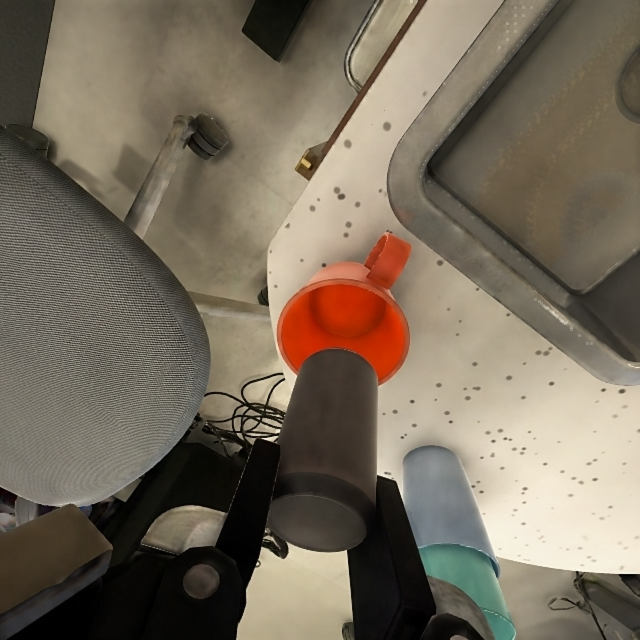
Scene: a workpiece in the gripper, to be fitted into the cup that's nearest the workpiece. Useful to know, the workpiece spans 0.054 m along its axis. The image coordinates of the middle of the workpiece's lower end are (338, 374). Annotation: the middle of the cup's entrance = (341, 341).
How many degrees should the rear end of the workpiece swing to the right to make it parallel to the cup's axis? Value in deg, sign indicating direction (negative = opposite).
1
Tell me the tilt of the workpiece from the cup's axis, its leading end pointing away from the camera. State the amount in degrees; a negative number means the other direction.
-3
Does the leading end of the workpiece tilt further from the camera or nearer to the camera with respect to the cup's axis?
Nearer
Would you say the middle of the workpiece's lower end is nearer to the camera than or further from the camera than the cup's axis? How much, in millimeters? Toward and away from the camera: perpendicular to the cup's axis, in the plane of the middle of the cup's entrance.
5.6 mm nearer
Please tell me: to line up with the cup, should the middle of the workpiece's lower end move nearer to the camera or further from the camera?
Further
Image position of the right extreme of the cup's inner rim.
(403, 350)
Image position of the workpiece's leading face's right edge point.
(373, 380)
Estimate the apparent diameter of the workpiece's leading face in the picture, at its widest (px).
70
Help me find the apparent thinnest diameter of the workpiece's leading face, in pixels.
54
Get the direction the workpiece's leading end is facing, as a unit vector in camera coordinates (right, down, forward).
[0.14, -0.51, 0.85]
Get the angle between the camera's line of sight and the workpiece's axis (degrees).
40
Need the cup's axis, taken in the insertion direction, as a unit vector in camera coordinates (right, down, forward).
[0.13, -0.48, 0.87]
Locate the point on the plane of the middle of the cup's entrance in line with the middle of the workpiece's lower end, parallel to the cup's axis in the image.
(344, 330)
